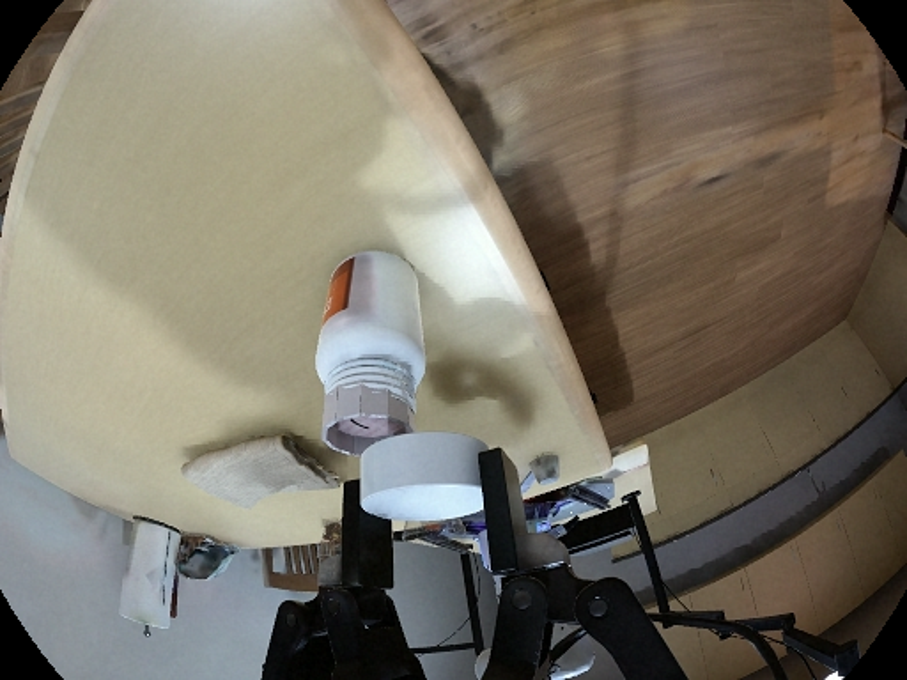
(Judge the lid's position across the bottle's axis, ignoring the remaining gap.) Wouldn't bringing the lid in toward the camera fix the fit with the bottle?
No
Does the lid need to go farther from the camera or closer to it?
Farther from the camera, by 15.0 mm.
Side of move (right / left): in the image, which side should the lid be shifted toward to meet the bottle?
Left
